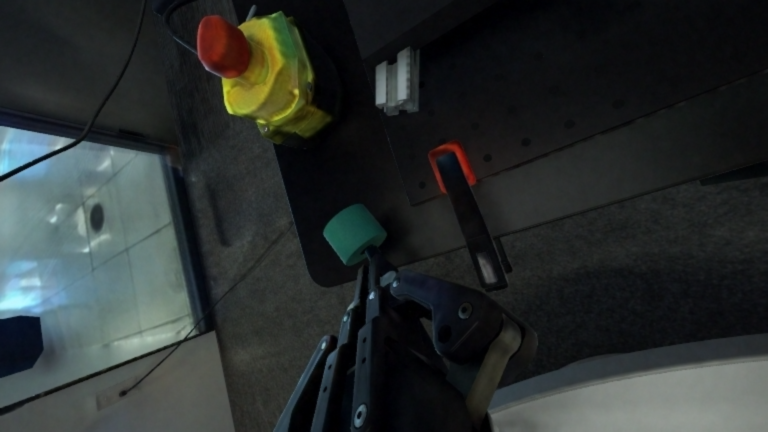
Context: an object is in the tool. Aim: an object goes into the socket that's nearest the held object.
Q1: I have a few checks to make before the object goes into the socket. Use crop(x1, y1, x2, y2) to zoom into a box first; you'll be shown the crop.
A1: crop(320, 200, 420, 300)
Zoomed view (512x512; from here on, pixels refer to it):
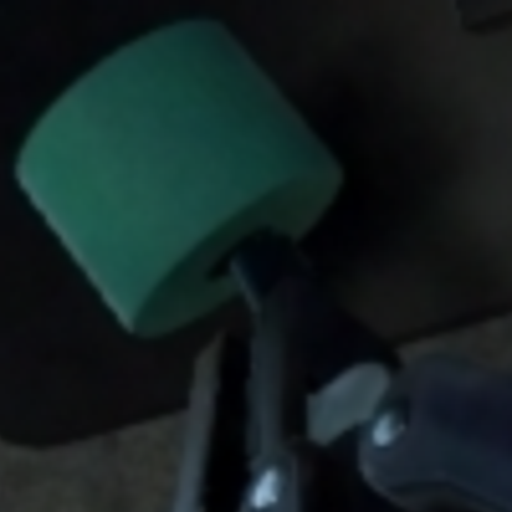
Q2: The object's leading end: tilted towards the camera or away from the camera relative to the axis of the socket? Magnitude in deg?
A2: Away, 14 degrees
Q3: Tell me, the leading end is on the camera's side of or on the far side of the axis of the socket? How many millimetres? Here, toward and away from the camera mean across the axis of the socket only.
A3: Unclear from this view: probably between 9.0 mm to the camera's side and 4.0 mm to the far side. A closer look or another angle would help.
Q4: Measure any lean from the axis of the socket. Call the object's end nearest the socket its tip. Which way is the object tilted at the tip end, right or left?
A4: Right
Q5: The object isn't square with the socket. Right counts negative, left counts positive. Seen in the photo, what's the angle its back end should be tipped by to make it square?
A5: -8°
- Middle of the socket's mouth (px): (240, 253)
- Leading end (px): (261, 253)
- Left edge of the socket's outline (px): (207, 280)
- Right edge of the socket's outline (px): (274, 226)
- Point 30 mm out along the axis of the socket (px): (372, 420)
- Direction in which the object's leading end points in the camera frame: [-0.46, -0.71, 0.54]
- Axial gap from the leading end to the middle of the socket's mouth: 1.9 mm
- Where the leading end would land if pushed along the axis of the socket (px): (253, 243)
